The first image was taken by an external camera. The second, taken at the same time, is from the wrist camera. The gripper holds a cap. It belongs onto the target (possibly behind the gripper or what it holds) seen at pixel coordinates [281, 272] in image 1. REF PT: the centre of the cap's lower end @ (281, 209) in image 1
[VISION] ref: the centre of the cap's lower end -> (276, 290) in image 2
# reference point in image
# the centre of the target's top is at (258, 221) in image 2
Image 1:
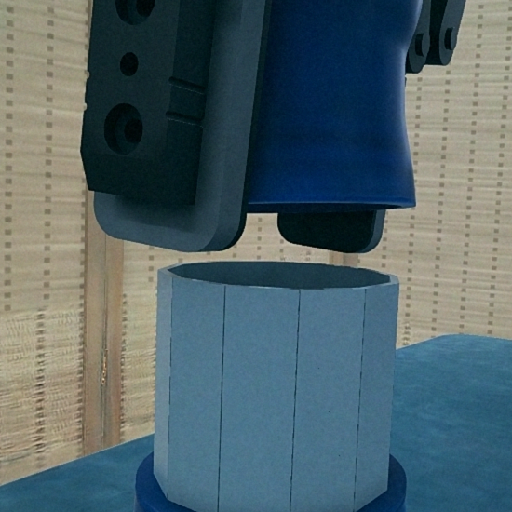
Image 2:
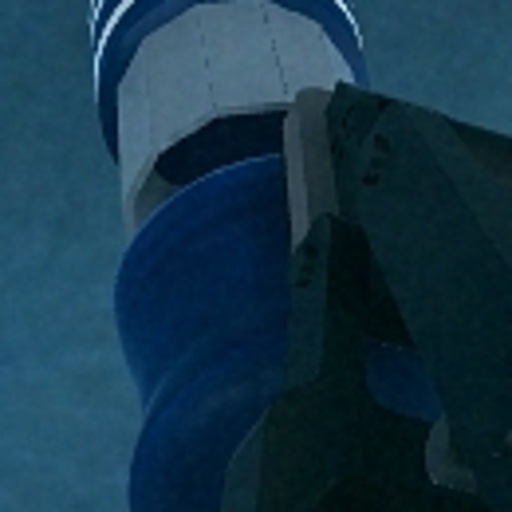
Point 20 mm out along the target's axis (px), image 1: (286, 153)
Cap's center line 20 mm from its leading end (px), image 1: (279, 93)
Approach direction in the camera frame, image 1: [-0.05, 0.99, 0.10]
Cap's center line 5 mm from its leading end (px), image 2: (283, 313)
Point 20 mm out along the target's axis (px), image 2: (275, 304)
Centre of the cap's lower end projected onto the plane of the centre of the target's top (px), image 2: (268, 247)
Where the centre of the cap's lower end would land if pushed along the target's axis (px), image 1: (279, 269)
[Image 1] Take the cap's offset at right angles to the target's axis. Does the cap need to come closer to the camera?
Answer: Yes.
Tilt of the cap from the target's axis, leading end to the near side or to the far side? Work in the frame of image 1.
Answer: Near side
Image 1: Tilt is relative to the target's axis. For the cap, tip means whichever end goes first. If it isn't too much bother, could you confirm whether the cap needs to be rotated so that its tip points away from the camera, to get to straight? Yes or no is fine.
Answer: Yes
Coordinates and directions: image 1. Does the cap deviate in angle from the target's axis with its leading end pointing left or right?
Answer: Right
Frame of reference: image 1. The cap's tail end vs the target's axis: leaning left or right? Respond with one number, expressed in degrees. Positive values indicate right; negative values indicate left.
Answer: -4
